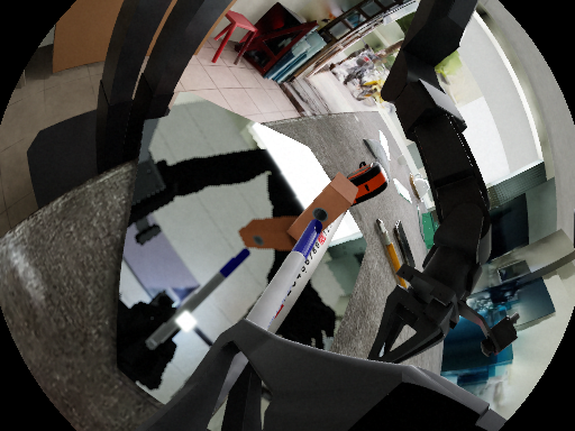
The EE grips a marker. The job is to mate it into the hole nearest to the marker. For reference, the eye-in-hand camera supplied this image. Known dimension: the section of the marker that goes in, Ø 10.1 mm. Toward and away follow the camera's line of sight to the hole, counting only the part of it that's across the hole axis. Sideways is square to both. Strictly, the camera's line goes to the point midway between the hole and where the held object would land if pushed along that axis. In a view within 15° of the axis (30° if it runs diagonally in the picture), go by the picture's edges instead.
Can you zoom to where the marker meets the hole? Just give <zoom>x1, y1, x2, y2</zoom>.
<zoom>260, 190, 380, 310</zoom>
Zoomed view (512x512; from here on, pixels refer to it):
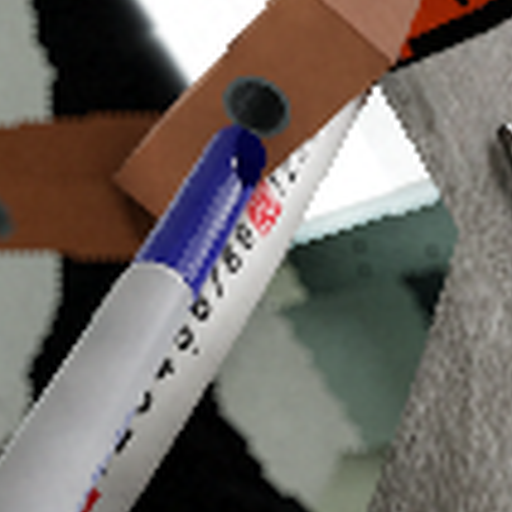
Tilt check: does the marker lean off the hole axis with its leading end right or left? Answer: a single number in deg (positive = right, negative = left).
-2
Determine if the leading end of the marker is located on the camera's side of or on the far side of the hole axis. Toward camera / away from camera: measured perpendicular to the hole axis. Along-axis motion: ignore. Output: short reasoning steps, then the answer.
Leading end at (239, 151), hole at (256, 107)
Gap along the axis ≈ 17.6 mm
Pushed straight in, it lands at (272, 99)
Its miss has a component of 15.1 px towards the camera
Scale that way ≈ 4.31 px/mm
Offset = 15.1 / 4.31 = 3.5 mm
So: camera's side
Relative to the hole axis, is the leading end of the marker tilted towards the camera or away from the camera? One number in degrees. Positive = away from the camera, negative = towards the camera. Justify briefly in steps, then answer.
Leading end at (239, 151)
50 mm back along its center line: (125, 347)
If it were straight, that would be at (100, 361)
The difference has a component of 23.9 px towards the camera
At about 4.37 px/mm, that's 23.9 / 4.37 = 5.5 mm
Its back end leans asin(5.5 / 50) = 6° that way, so its leading end points away from the camera
So: 6
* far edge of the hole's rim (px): (244, 126)
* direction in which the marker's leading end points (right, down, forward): [0.39, -0.45, 0.80]
